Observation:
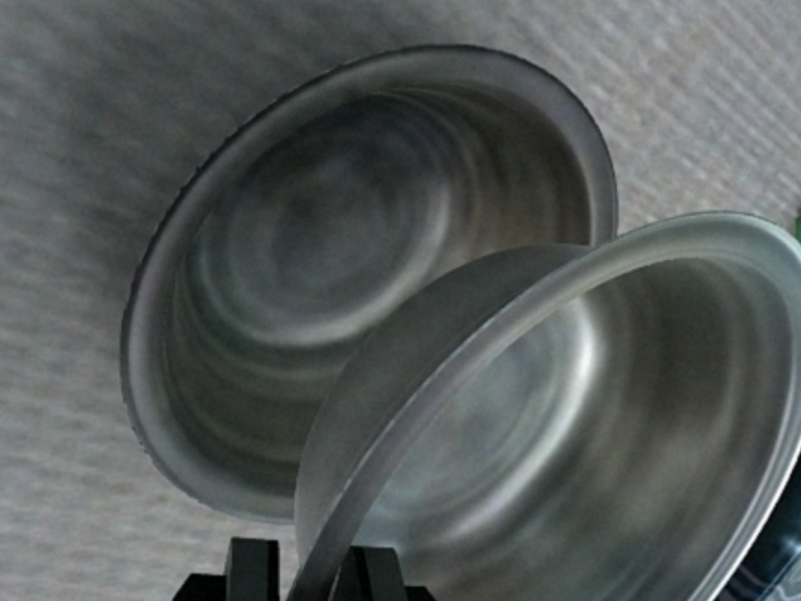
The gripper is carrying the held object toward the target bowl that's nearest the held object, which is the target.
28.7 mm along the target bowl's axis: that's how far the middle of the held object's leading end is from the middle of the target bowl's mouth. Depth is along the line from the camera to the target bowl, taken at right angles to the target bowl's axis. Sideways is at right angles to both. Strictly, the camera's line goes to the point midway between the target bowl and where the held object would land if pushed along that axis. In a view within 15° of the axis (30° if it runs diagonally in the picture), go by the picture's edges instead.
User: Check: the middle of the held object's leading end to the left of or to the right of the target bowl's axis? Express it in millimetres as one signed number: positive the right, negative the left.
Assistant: -5.2
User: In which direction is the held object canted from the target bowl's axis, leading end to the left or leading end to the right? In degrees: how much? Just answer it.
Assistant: Left, 5°
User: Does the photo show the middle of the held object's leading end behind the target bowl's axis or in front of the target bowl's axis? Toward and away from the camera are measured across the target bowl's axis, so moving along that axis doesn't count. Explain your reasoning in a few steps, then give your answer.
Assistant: Leading end at [457, 407], target bowl at [403, 311]
Gap along the axis ≈ 28.7 mm
Pushed straight in, it lands at [398, 338]
Its miss has a component of 16.6 px away from the viewer
Scale that way ≈ 2.86 px/mm
Offset = 16.6 / 2.86 = 5.8 mm
Final answer: Behind
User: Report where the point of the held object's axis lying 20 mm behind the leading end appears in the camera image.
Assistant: [513, 460]
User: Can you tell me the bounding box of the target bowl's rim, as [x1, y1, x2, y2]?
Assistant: [158, 78, 594, 502]
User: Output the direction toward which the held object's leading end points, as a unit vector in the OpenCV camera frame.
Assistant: [-0.56, -0.42, 0.71]
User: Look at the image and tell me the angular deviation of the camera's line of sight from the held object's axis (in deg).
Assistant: 52°
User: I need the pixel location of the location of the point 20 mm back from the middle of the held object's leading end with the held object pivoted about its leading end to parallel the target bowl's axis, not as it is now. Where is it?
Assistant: [507, 466]
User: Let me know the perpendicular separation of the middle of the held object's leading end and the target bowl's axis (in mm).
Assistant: 7.7 mm
